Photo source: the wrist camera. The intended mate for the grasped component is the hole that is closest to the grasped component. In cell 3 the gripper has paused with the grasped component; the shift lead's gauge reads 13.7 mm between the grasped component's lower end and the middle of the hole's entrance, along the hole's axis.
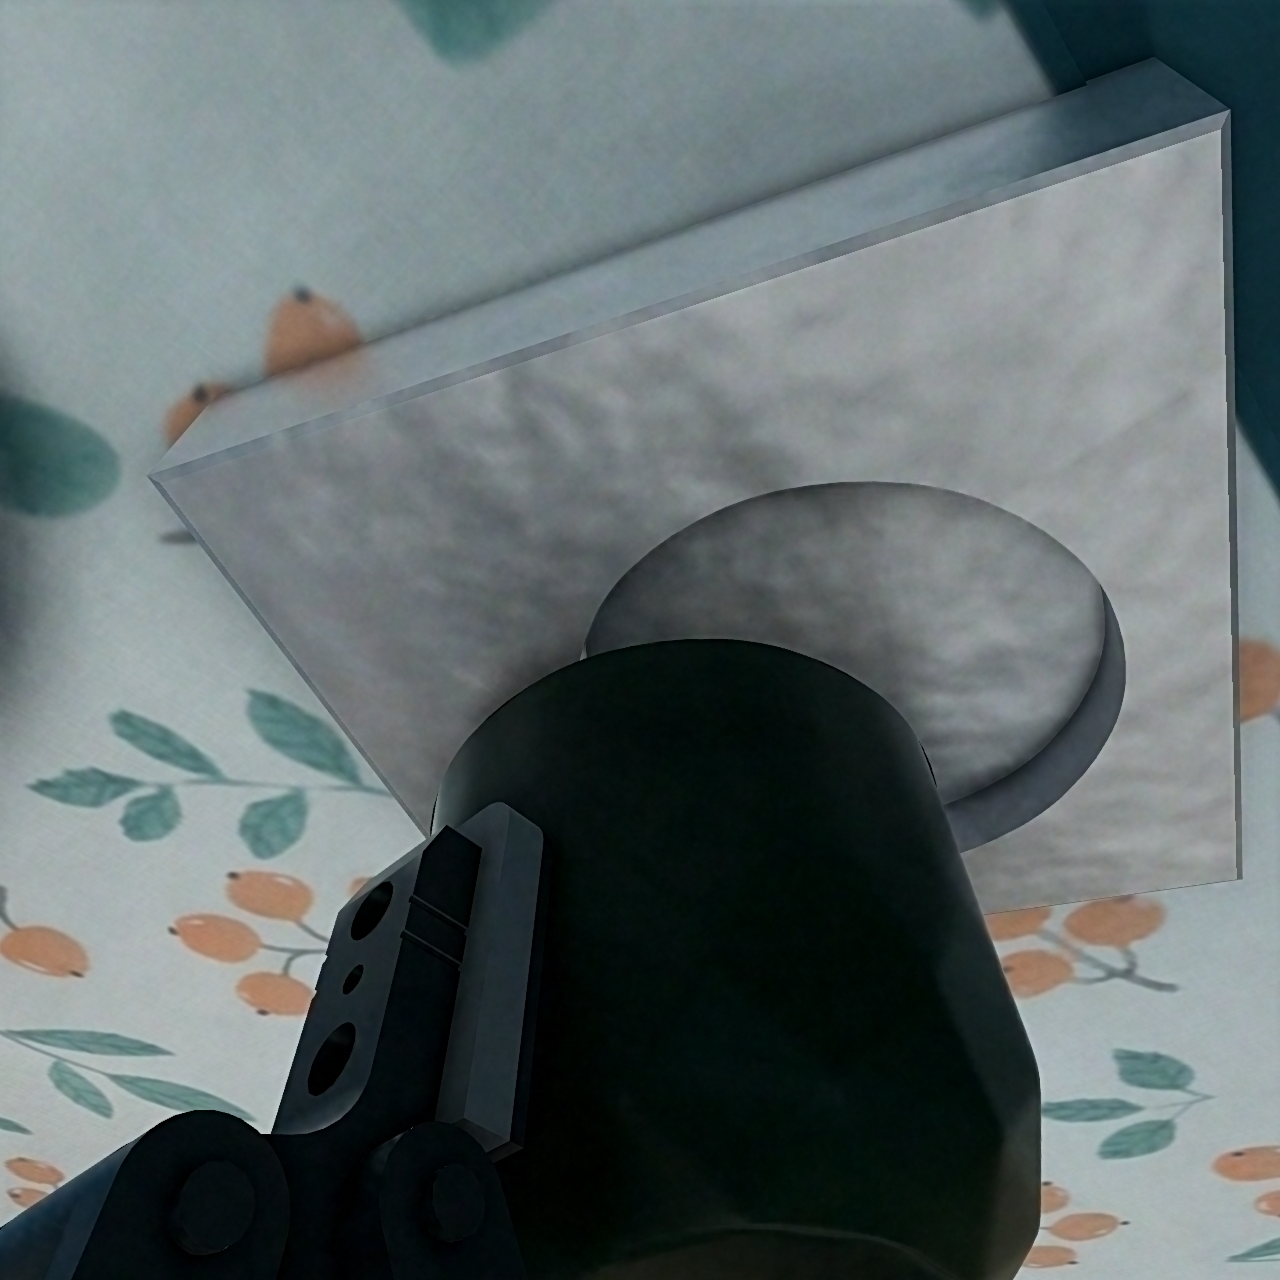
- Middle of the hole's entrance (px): (840, 711)
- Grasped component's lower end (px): (686, 851)
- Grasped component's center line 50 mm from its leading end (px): (726, 1167)
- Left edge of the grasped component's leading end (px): (432, 875)
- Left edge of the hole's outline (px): (577, 712)
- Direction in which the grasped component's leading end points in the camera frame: [-0.05, -0.54, 0.84]
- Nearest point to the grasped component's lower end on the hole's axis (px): (847, 779)
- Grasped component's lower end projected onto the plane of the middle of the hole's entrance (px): (690, 785)
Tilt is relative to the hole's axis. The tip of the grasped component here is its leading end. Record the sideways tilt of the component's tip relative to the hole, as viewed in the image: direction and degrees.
Left, 8°
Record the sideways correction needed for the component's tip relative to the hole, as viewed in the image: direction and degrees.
Right, 8°
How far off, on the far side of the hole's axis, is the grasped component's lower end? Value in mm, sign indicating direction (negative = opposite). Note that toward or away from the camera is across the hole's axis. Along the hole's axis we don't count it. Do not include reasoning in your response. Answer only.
16.8
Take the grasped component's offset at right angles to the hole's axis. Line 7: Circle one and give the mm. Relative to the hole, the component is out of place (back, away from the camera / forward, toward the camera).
Back, away from the camera, 16.8 mm
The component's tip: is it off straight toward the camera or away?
Away, by 7°.
